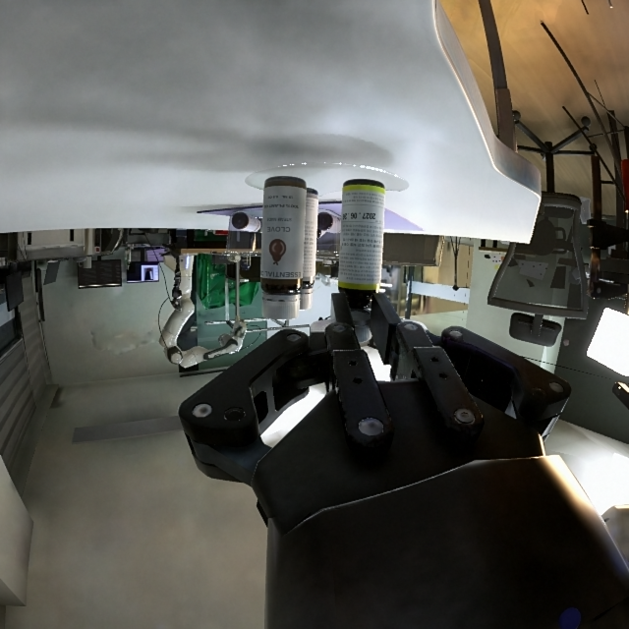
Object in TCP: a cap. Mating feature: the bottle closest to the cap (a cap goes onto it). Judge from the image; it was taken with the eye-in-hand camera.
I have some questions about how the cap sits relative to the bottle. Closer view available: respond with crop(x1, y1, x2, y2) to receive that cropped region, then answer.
crop(320, 260, 420, 360)
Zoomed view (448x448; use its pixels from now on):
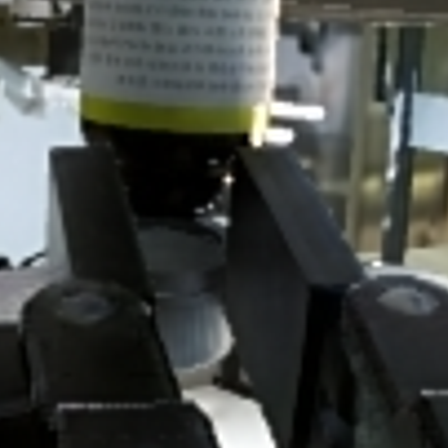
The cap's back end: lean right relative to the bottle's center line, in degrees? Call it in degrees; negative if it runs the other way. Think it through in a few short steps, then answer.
Leading end at [157, 237]
10 mm back along its center line: [153, 310]
If it were straight, that would be at [152, 315]
The difference has a component of 0.4 px right
At about 7.85 px/mm, that's 0.4 / 7.85 = 0.1 mm
Its back end leans asin(0.1 / 10) = 1° that way, so its leading end points left
Answer: 1
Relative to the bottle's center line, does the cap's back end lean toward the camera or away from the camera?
away
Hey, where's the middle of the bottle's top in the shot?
[168, 207]
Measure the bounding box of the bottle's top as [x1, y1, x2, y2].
[105, 196, 232, 219]
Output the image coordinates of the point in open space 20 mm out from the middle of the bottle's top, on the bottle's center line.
[157, 361]
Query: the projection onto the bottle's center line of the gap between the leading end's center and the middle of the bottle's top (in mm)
3.8 mm
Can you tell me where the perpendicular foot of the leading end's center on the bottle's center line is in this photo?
[166, 236]
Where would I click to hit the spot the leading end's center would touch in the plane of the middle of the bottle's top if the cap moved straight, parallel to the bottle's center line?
[159, 208]
